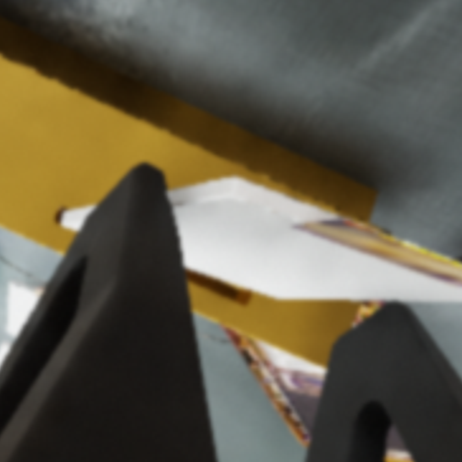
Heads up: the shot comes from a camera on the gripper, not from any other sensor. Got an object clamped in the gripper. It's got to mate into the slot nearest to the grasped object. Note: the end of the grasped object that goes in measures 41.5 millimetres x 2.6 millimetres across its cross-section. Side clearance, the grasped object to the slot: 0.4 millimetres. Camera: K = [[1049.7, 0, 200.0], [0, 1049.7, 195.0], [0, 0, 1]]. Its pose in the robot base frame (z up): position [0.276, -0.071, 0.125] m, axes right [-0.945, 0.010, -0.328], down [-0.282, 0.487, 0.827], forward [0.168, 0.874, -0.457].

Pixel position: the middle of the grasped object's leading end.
(175, 256)
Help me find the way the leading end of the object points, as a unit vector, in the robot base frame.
[0.55, 0.81, -0.21]
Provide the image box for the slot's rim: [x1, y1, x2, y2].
[53, 205, 253, 306]
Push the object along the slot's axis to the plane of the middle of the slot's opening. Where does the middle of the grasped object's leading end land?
(155, 257)
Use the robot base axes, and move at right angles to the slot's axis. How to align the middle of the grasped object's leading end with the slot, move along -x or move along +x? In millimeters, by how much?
+x, 0.2 mm
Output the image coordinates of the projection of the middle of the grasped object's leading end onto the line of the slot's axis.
(174, 255)
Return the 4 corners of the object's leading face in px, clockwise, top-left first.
(62, 210), (280, 285), (277, 298), (58, 225)
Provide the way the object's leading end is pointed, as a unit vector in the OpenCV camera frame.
[-0.44, 0.06, 0.89]
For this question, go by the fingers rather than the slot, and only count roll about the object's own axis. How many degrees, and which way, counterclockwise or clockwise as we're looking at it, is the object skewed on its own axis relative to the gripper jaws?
8 degrees counterclockwise
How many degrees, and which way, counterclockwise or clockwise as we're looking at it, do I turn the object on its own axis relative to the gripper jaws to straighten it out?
8 degrees clockwise
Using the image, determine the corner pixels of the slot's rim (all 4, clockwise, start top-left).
(60, 205), (253, 291), (246, 306), (53, 220)
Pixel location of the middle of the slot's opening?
(154, 256)
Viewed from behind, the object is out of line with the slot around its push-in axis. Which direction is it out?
Counterclockwise
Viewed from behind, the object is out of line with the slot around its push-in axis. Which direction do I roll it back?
Clockwise
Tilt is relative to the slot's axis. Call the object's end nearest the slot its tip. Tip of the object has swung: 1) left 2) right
1
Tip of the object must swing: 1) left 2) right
2
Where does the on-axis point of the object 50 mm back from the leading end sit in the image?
(348, 251)
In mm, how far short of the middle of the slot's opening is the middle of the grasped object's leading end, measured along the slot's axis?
Can't tell exactly from nearly end-on: about 21 to 43 mm. A look from the side would settle it.
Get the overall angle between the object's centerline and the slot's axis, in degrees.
19°
